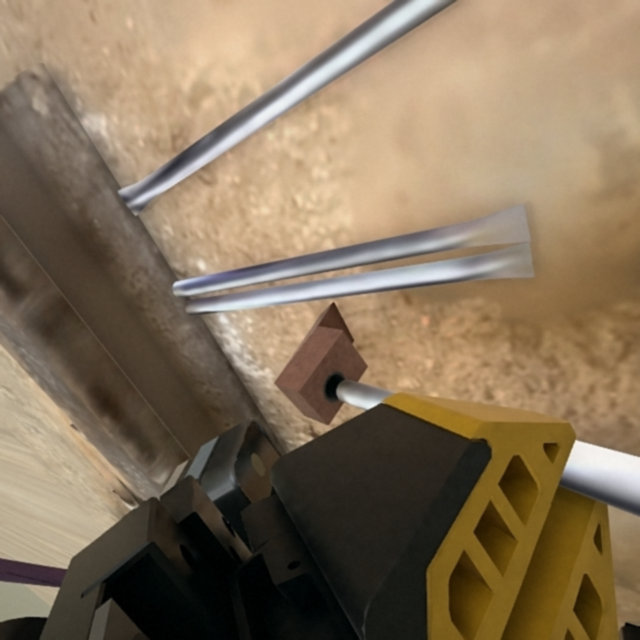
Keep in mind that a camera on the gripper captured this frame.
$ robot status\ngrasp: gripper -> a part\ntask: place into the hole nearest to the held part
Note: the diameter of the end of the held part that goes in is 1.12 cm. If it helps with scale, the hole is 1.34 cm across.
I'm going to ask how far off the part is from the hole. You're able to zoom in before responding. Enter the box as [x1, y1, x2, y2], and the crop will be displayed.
[270, 270, 420, 420]
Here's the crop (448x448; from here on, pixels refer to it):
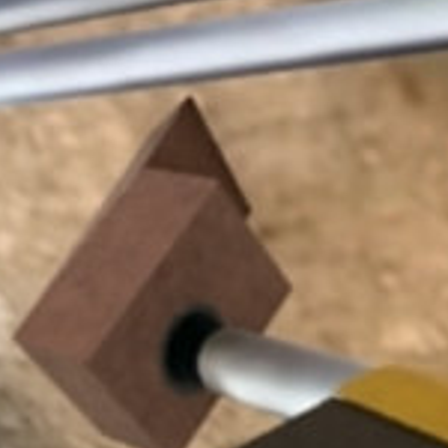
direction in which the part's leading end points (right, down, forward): [-0.36, 0.01, 0.93]
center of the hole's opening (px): (194, 349)
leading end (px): (229, 361)
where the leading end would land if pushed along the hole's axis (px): (185, 348)

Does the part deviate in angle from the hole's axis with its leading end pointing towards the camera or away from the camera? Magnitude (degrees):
away, 21°

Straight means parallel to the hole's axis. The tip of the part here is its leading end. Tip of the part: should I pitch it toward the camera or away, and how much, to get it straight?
Toward, 21°
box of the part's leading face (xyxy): [198, 327, 259, 395]
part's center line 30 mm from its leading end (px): (316, 390)
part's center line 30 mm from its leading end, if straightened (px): (370, 405)
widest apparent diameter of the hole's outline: 79 px
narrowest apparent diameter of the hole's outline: 54 px
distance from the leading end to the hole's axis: 2 mm
